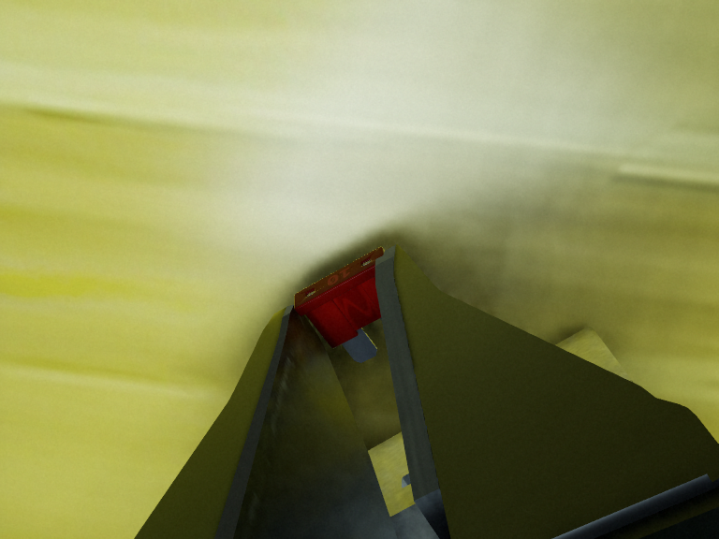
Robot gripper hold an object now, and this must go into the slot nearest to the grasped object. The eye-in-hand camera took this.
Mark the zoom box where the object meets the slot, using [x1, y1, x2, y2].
[210, 179, 570, 539]
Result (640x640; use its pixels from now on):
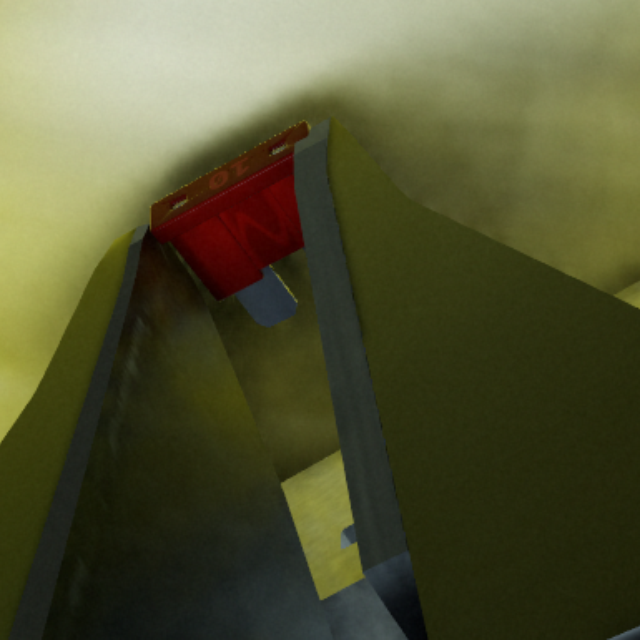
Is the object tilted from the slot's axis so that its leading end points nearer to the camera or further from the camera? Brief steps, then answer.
If it were straight, the object would be seen about 73° from end-on
It's seen about 55° from end-on
Its rear end leans 73 - 55 = 18° nearer to the camera, so its leading end points further from the camera
Answer: further
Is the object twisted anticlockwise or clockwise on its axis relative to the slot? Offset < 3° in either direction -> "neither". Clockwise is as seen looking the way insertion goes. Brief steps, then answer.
Across its leading end, its midline runs from [263, 329] to [375, 271]
Matched to the slot, that would run from [263, 330] to [374, 271]
So it's rolled about 1° clockwise
Answer: neither
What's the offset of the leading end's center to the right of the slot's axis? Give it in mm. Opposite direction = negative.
4.1
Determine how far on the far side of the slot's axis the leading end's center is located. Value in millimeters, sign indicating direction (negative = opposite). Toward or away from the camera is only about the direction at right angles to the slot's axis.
5.2
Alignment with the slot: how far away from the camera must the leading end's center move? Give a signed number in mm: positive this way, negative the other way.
-5.2
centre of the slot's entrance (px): [413, 500]
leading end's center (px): [318, 300]
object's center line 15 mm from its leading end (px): [249, 205]
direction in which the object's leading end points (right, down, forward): [0.51, 0.72, 0.47]
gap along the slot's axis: 23.3 mm
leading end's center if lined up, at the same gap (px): [296, 334]
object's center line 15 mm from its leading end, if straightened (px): [242, 191]
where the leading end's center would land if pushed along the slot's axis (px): [430, 462]
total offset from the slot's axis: 6.6 mm
